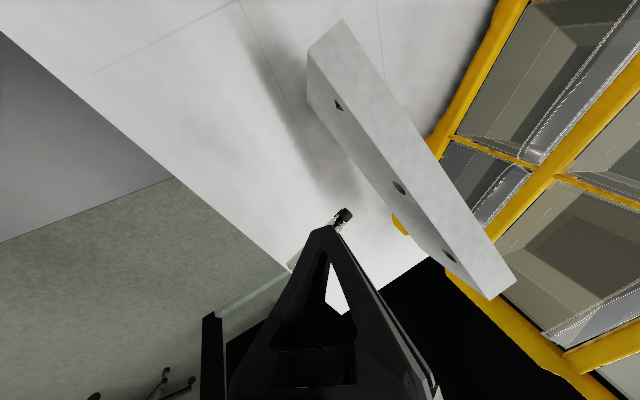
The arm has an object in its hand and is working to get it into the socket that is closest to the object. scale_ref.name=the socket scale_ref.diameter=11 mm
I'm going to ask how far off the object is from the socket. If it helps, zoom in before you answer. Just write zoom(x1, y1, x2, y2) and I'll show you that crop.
zoom(330, 130, 430, 230)
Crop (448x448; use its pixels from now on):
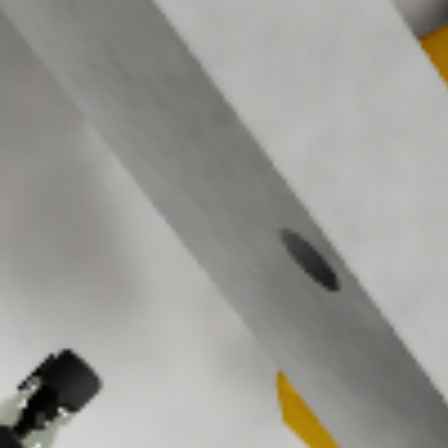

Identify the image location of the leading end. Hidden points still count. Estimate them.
(85, 366)

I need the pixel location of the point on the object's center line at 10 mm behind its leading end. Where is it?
(35, 415)

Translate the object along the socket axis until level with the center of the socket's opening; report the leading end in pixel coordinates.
(262, 221)

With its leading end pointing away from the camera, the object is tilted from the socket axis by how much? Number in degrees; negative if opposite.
8

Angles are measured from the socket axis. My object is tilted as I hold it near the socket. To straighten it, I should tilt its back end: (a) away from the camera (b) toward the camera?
a

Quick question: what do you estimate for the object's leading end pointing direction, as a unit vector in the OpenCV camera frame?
[0.72, -0.69, 0.08]

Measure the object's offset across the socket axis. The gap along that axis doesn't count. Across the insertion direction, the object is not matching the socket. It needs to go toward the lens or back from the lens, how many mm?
Toward the lens, 4.2 mm.

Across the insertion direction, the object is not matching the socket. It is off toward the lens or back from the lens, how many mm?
Back from the lens, 4.2 mm.

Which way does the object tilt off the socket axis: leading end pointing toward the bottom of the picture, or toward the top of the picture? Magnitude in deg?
up, 5 degrees

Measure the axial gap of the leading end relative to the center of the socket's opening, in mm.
31.9 mm

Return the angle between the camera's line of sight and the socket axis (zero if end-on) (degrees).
75 degrees

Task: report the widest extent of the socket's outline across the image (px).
84 px

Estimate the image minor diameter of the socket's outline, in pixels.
23 px

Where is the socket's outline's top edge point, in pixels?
(280, 228)

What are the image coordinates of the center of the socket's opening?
(308, 259)

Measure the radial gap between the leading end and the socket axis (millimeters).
8.9 mm
